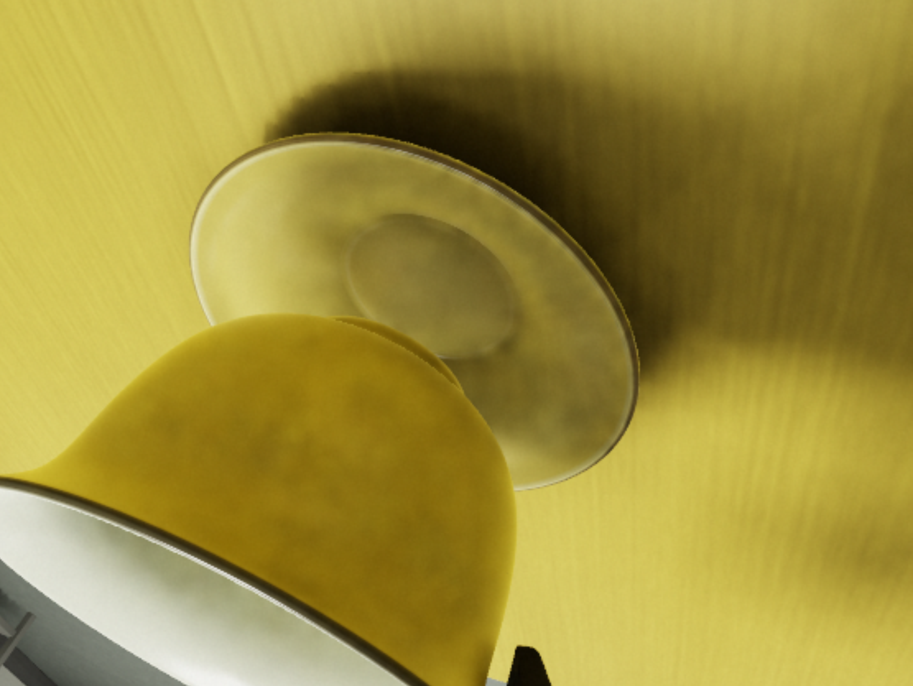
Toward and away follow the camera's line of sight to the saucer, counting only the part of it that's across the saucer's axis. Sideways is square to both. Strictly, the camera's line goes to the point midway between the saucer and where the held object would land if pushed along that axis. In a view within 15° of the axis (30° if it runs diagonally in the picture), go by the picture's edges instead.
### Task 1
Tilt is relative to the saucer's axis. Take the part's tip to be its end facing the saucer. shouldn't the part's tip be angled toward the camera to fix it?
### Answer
no
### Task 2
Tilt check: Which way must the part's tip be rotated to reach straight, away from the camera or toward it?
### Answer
The tip must be rotated 6° away from the camera.
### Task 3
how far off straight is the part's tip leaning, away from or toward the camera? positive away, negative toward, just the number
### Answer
-6°
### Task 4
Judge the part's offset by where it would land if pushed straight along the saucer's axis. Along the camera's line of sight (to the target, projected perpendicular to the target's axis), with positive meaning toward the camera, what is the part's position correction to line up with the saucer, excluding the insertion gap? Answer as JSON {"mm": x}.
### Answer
{"mm": -7.5}
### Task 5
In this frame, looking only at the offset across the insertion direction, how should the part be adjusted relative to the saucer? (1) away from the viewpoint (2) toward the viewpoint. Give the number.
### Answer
1
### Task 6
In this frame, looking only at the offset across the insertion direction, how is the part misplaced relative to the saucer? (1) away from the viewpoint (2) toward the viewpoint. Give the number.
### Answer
2
